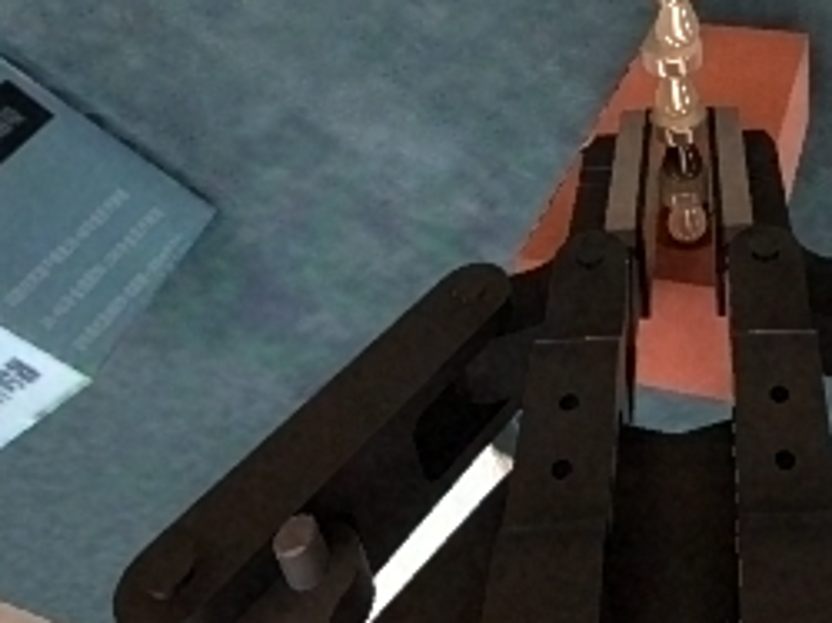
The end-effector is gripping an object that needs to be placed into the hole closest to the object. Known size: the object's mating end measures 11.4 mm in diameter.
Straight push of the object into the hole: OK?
Not yet. Shift the object 2.8 mm further from the camera. Then guide it straight in.
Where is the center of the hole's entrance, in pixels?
(688, 223)
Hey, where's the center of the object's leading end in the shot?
(688, 231)
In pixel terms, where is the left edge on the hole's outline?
(653, 226)
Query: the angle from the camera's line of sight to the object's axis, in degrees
45°
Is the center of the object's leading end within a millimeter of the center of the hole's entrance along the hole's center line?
yes
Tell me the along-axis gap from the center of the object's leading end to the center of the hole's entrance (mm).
0.2 mm
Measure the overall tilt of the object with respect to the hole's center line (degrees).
2°
